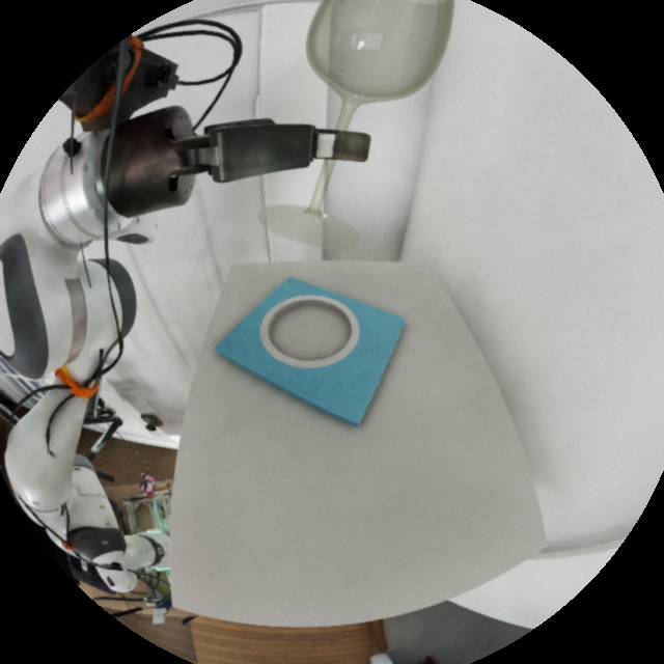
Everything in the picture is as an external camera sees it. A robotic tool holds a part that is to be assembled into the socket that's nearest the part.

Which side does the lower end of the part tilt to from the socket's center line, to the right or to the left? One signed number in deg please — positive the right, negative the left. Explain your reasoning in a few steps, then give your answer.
Lower end at (309, 224)
50 mm back along its center line: (328, 165)
If it were straight, that would be at (310, 163)
The difference has a component of 18.0 px to the right
At about 1.41 px/mm, that's 18.0 / 1.41 = 12.8 mm
Its back end leans asin(12.8 / 50) = 15° that way, so its lower end points to the left
Final answer: -15
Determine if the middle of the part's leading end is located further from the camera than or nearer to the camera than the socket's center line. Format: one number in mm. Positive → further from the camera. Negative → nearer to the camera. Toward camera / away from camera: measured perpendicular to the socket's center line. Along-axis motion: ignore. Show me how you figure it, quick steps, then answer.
Lower end at (309, 224), socket at (309, 326)
Gap along the axis ≈ 104.7 mm
Pushed straight in, it lands at (310, 318)
Its miss has a component of 7.9 px further from the camera
Scale that way ≈ 0.68 px/mm
Offset = 7.9 / 0.68 = 11.6 mm
Final answer: 11.6
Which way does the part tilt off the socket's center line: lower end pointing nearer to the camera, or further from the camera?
Nearer
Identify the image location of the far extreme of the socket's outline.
(309, 299)
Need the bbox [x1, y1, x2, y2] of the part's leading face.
[258, 206, 358, 250]
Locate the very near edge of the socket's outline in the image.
(310, 360)
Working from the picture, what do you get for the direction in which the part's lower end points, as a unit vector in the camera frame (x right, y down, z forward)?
[-0.30, 0.68, 0.67]
